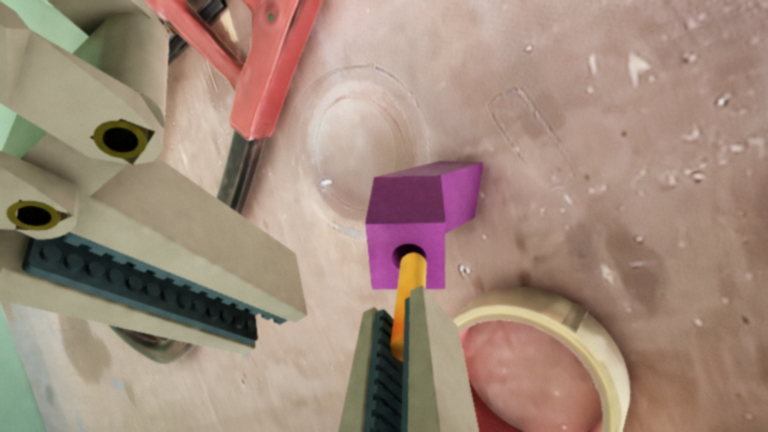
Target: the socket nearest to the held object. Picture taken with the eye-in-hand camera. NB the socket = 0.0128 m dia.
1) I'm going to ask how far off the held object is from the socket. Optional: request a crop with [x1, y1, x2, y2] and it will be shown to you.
[380, 190, 490, 300]
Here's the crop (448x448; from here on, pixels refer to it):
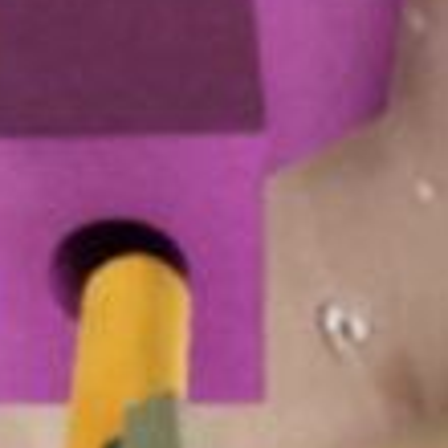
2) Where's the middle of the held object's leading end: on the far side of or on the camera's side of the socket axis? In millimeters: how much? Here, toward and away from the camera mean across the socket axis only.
3 mm to the camera's side
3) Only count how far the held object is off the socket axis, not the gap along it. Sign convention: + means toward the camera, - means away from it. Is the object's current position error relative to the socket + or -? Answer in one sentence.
The error is +.
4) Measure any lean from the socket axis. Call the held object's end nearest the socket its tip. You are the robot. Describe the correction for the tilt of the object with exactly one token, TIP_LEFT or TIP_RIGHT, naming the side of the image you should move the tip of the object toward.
TIP_LEFT
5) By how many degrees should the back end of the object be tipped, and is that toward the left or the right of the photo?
2°, toward the right.
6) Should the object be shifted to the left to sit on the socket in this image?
Yes
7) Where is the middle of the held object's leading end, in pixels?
(138, 283)
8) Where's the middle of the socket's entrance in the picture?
(118, 277)
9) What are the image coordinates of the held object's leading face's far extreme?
(137, 320)
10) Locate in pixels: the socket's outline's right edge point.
(189, 279)
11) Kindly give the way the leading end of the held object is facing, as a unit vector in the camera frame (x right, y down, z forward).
[0.11, -0.49, 0.86]
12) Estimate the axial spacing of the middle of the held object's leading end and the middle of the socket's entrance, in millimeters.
5
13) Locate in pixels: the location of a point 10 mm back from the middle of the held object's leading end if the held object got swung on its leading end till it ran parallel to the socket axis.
(136, 355)
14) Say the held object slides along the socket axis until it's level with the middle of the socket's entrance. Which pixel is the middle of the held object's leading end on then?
(138, 250)
